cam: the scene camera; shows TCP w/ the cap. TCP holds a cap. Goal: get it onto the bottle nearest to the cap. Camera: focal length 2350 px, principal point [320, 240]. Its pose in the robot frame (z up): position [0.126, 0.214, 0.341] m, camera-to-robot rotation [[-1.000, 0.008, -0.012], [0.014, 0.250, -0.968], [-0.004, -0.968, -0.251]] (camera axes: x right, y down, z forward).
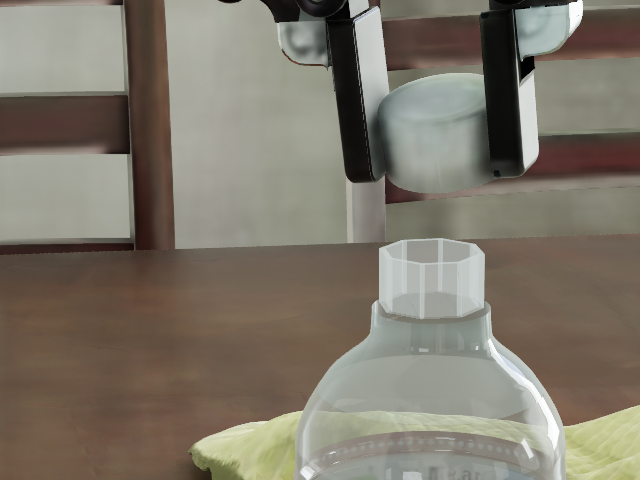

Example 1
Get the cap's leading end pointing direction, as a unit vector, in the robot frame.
[-0.17, -0.20, -0.97]
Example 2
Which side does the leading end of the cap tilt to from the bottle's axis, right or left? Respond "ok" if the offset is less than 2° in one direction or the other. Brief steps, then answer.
Leading end at [451, 164]
10 mm back along its center line: [445, 124]
If it were straight, that would be at [452, 121]
The difference has a component of 6.8 px left
At about 4.43 px/mm, that's 6.8 / 4.43 = 1.5 mm
Its upper end leans asin(1.5 / 10) = 9° that way, so its leading end points right
Answer: Right
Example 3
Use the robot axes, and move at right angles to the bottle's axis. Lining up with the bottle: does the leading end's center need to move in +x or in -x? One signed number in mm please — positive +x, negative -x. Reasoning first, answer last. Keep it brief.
Move right ≈ -4.4 mm, along [-1.00, 0.07, 0.00]
Move away from the camera ≈ 2.7 mm, along [-0.07, -1.00, 0.00]
x: -4.4 × -1.0 + 2.7 × -0.07 = 4.2 mm
Answer: 4.2
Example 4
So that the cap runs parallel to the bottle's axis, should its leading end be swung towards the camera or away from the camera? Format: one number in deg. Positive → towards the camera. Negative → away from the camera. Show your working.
If it were straight, the cap would be seen about 77° from end-on
It's seen about 65° from end-on
Its upper end leans 77 - 65 = 12° towards the camera, so its leading end points away from the camera
Answer: 12
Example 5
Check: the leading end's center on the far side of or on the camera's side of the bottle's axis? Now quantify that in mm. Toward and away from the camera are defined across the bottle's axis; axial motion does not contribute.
2.7 mm to the camera's side
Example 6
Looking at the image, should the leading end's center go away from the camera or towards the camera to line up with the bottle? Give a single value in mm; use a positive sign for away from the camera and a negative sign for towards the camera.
2.7
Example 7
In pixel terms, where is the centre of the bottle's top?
[431, 251]
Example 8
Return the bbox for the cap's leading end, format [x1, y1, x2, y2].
[386, 136, 516, 193]
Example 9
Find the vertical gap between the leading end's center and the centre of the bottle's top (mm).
21.2
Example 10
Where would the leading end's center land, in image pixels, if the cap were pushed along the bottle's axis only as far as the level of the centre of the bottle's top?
[450, 254]
